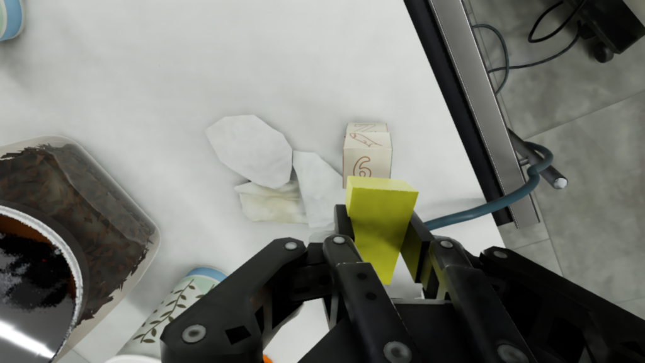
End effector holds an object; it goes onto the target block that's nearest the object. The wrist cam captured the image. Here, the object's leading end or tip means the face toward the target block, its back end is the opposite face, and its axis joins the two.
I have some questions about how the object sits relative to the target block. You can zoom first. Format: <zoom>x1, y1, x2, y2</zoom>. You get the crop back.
<zoom>260, 120, 460, 320</zoom>
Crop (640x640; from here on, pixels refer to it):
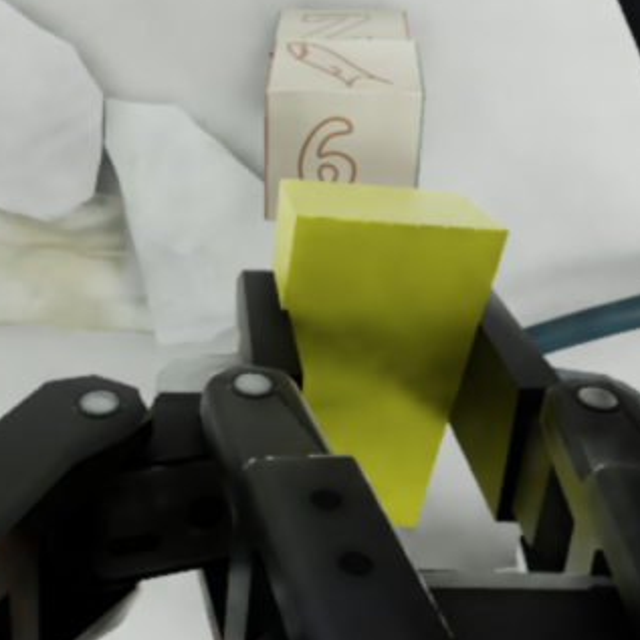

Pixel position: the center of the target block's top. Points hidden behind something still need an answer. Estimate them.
(341, 160)

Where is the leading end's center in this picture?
(350, 358)

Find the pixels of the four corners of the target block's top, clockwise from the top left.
(263, 88), (427, 92), (415, 229), (263, 222)

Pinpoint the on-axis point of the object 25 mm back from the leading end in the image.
(375, 420)

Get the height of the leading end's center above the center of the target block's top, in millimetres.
41.3 mm

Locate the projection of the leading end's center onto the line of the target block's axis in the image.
(338, 273)

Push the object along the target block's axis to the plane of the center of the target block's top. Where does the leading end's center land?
(351, 235)

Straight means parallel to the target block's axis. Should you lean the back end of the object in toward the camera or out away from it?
away

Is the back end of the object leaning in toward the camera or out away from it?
toward

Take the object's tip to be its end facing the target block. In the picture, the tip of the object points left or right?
left

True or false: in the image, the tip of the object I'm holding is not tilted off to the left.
False

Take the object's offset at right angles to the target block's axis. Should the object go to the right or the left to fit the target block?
It should go to the left.

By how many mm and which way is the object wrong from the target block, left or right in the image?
2.2 mm right

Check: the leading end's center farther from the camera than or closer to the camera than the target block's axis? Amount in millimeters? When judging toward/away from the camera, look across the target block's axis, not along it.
farther, 17.2 mm
